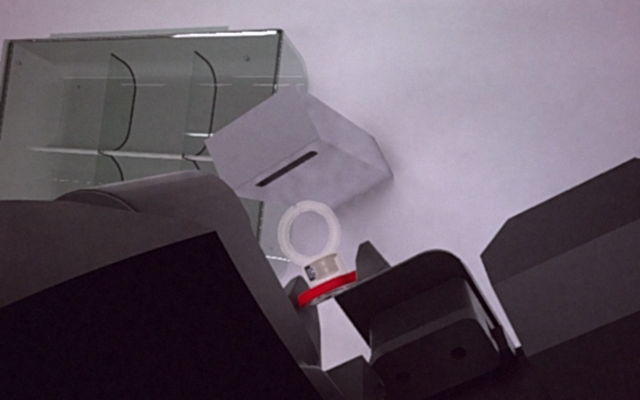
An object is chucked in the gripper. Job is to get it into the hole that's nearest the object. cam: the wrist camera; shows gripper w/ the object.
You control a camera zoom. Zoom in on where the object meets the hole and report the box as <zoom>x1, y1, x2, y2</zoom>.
<zoom>170, 110, 400, 340</zoom>
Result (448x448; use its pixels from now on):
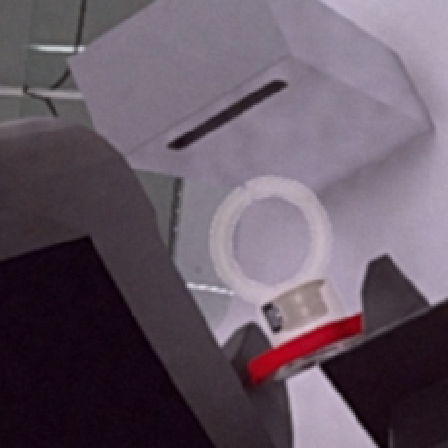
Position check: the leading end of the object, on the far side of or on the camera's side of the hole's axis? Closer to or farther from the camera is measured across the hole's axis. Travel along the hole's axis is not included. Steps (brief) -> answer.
Leading end at [245, 184], hole at [226, 115]
Gap along the axis ≈ 15.2 mm
Pushed straight in, it lands at [212, 112]
Its miss has a component of 8.6 px towards the camera
Scale that way ≈ 1.76 px/mm
Offset = 8.6 / 1.76 = 4.9 mm
=> Camera's side
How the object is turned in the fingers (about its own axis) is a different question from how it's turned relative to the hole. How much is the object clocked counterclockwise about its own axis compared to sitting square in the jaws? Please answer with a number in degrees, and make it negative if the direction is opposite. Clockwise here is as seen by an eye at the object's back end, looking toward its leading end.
1
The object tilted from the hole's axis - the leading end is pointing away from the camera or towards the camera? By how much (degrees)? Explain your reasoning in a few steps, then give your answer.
If it were straight, the object would be seen about 75° from end-on
It's seen about 75° from end-on
Its back end leans 75 - 75 = 0°
=> 0 degrees
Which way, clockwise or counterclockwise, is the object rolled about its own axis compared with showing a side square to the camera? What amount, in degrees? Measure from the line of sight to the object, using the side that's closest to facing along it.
Counterclockwise, 20 degrees
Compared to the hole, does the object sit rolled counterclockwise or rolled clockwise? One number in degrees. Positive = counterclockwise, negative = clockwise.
0
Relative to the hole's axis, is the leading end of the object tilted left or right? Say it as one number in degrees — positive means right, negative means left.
0
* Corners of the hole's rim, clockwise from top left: [162, 147], [276, 77], [291, 84], [179, 151]
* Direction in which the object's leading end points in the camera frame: [-0.41, -0.88, 0.26]
